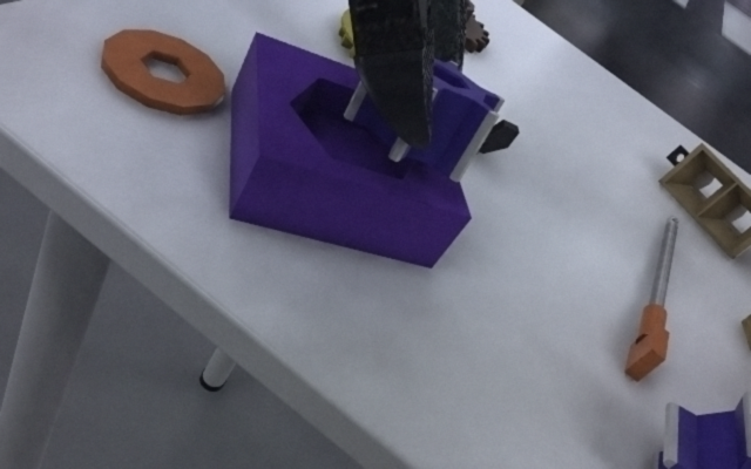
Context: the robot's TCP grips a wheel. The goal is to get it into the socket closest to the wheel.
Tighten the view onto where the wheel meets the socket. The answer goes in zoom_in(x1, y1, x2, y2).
zoom_in(220, 0, 630, 410)
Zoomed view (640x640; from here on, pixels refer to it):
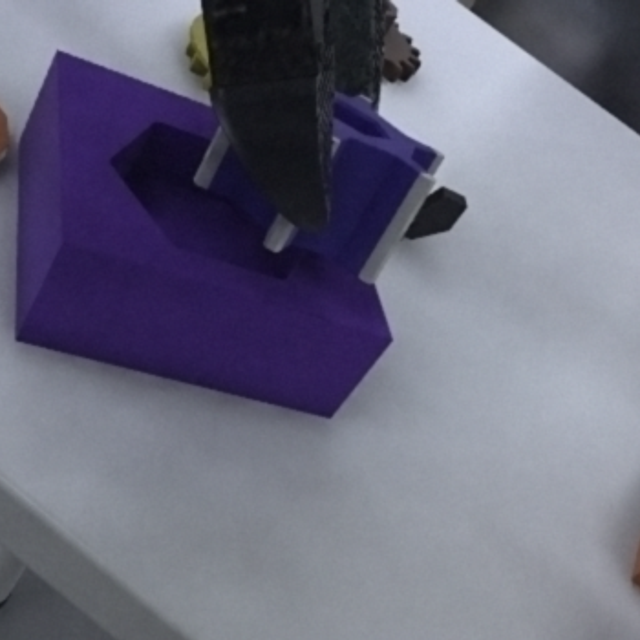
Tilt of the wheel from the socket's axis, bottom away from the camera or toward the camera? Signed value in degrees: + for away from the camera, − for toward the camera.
-10
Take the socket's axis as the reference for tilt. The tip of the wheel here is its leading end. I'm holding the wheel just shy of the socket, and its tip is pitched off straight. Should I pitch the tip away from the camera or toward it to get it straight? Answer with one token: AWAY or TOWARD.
AWAY
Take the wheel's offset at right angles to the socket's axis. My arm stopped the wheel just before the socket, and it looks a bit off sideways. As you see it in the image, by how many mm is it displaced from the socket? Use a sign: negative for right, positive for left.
-24 mm
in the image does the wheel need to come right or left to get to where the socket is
left
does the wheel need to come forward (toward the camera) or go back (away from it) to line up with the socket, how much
back, 2 mm
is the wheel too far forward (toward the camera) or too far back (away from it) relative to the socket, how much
too far forward, 2 mm
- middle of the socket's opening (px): [218, 197]
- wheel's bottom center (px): [293, 217]
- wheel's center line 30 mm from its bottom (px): [339, 135]
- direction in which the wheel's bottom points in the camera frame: [-0.44, 0.78, 0.45]
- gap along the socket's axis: 9 mm
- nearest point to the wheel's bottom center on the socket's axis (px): [231, 174]
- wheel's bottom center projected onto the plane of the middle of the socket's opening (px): [279, 239]
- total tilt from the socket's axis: 11 degrees
